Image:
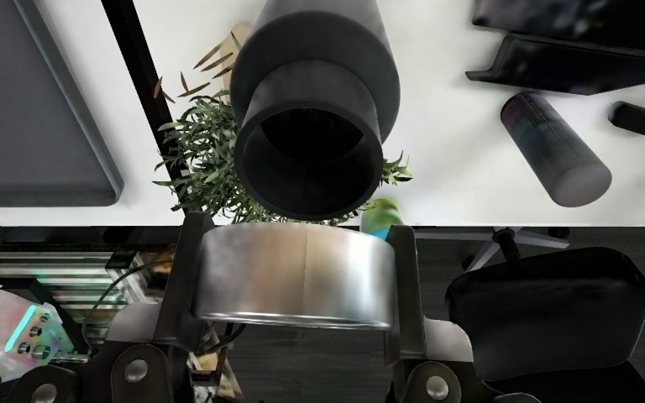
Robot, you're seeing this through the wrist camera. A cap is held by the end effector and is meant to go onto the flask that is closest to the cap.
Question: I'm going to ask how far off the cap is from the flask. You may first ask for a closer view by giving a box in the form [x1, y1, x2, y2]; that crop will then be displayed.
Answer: [120, 30, 460, 370]
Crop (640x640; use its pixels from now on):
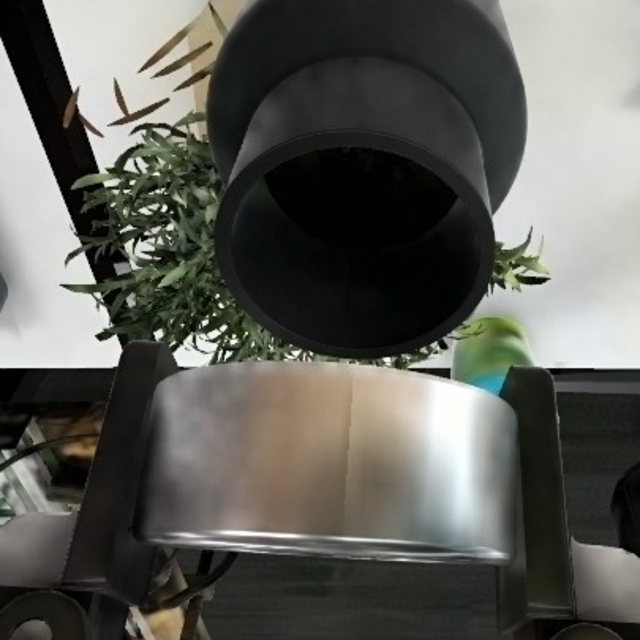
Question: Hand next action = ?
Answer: Tilt the cap's tail end 29 deg closer to the camera, pivoting on its leading end. Shift the cap 1.31 cm closer to the camera. Then guide it straight on.
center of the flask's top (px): x=354, y=260
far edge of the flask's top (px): x=343, y=360
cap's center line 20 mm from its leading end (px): x=327, y=537
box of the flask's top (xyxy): [213, 129, 497, 361]
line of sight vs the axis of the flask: 37 deg
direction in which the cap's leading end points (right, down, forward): [0.05, -0.94, 0.33]
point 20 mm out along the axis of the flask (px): x=346, y=338
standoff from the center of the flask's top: 2.29 cm
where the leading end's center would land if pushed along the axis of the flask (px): x=346, y=316
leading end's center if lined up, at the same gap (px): x=345, y=351
